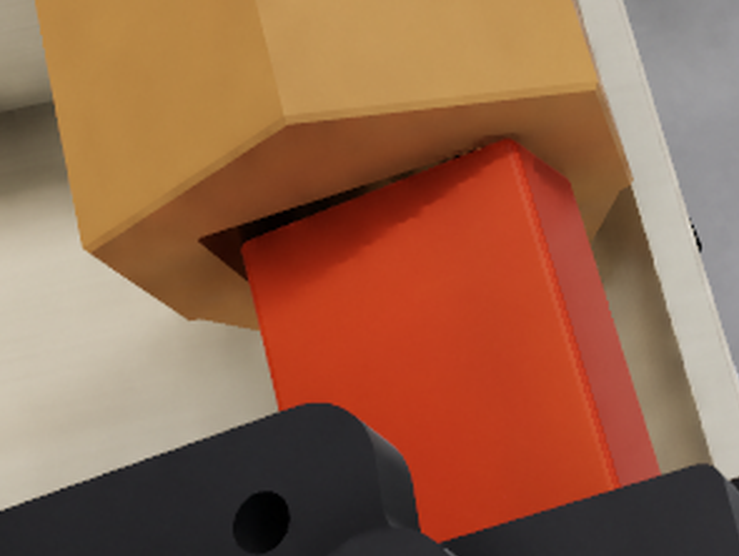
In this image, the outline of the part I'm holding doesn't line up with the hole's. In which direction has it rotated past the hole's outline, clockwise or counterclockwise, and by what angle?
Counterclockwise, 11°.
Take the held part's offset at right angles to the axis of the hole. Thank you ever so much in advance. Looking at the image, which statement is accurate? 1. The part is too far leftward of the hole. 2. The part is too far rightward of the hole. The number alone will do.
2
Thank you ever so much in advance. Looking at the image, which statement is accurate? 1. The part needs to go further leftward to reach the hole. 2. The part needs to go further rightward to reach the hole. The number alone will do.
1
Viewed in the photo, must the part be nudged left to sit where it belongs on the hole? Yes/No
Yes
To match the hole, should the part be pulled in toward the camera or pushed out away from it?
Pushed out
